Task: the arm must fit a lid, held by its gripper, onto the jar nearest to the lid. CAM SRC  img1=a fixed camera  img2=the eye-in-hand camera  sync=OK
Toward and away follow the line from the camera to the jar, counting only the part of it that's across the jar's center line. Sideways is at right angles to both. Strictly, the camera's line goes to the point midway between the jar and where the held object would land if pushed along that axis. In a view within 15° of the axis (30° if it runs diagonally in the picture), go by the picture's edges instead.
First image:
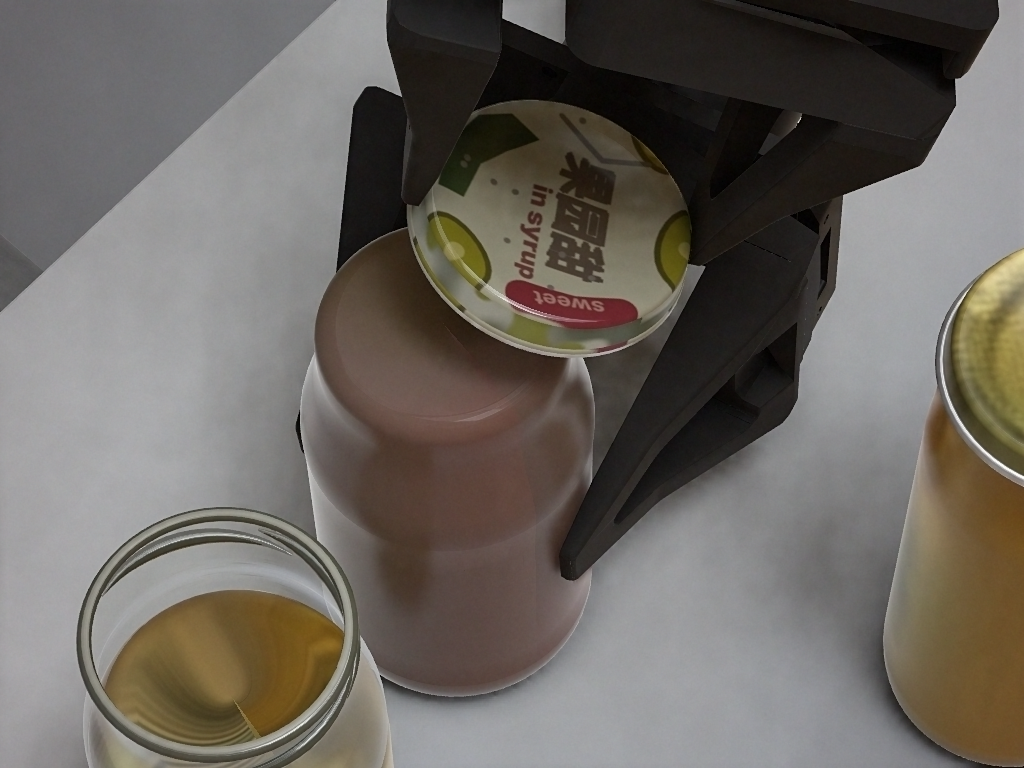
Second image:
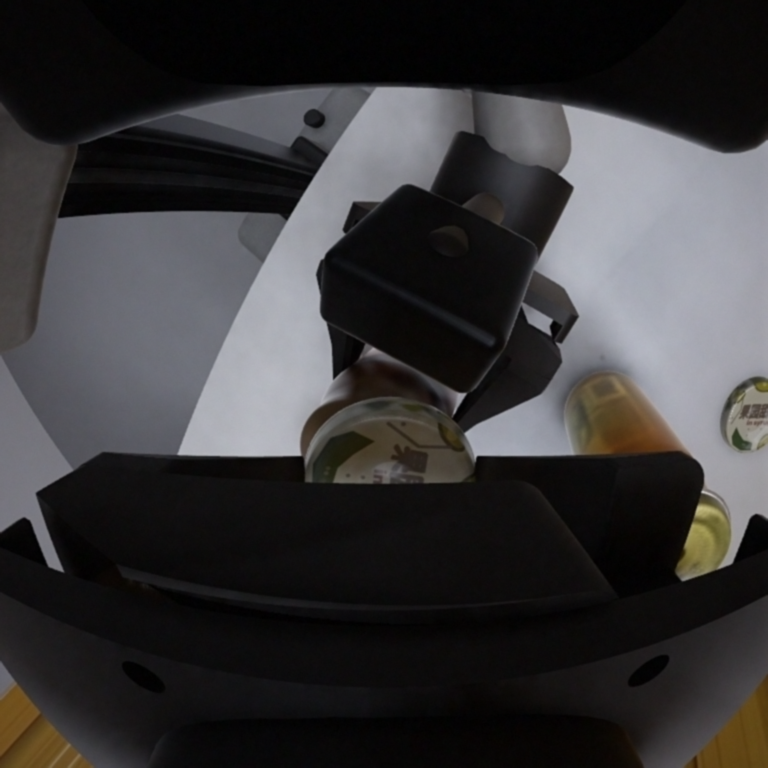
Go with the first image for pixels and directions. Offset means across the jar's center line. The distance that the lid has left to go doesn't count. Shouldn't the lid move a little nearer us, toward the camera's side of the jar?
Yes
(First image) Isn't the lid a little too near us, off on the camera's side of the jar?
No
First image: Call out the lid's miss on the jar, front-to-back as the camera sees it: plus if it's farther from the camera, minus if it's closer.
+8.0 mm
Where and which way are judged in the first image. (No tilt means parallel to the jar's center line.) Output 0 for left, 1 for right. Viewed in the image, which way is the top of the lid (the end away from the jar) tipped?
1
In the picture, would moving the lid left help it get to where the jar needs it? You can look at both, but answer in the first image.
Yes
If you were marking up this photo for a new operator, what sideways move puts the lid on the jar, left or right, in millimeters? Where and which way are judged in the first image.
Left, 21.6 mm
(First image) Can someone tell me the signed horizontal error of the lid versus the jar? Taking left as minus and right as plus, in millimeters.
+21.6 mm
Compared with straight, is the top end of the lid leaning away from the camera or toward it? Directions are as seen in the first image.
Away
